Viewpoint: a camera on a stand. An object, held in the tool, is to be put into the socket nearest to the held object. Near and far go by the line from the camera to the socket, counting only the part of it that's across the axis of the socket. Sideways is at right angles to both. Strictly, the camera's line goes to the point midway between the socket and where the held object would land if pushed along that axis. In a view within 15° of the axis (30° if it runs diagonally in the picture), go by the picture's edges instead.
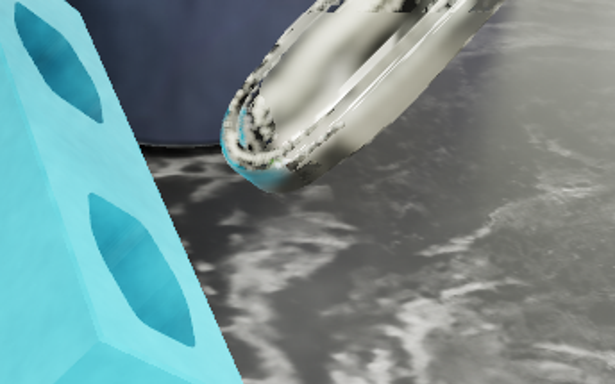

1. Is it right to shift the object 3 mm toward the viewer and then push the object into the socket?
Yes. It's already straight, so go ahead.

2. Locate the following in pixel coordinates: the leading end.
(238, 169)

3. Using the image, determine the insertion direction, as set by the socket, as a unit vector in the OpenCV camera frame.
[-0.75, 0.61, 0.27]

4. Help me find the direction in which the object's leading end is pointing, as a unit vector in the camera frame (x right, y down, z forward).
[-0.76, 0.60, 0.26]

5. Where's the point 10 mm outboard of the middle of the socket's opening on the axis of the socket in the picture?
(193, 218)

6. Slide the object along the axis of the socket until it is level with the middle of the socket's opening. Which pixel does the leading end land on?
(143, 259)

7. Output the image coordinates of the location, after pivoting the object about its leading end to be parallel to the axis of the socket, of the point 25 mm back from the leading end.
(379, 33)
